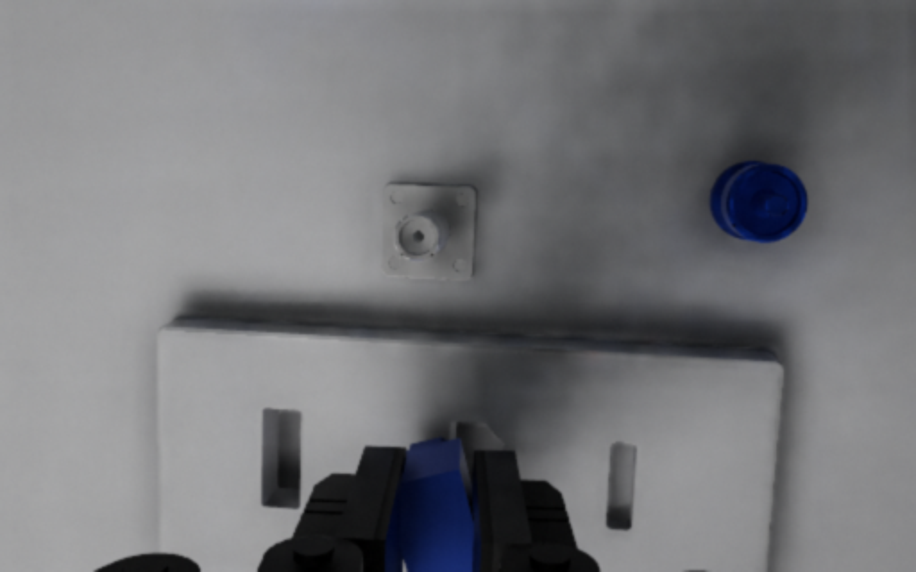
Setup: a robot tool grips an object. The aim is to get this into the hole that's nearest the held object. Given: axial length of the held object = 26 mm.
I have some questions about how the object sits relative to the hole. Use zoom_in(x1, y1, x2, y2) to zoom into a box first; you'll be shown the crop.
zoom_in(360, 340, 560, 540)
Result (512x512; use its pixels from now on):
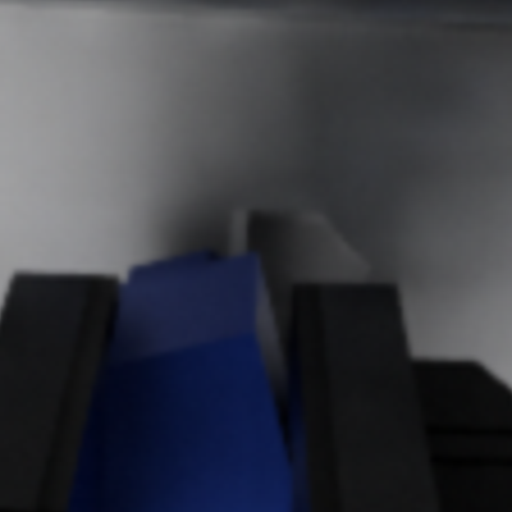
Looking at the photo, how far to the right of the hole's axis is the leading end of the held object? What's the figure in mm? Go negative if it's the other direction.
-5.5
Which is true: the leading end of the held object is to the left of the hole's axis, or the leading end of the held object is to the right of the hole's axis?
Left
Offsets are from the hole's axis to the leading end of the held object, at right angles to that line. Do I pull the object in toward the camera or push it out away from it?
Pull it in toward the camera, 2.9 mm.
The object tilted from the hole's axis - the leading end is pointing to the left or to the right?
Left
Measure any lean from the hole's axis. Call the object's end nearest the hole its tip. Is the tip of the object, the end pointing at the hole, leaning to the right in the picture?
No
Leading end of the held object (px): (210, 360)
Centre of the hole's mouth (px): (296, 337)
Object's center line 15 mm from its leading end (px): (205, 440)
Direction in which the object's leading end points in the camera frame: [0.01, -0.14, 0.99]
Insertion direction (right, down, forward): [0.11, -0.13, 0.99]
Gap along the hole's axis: 2.2 mm
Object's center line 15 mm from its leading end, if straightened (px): (182, 436)
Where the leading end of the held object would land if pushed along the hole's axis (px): (213, 350)
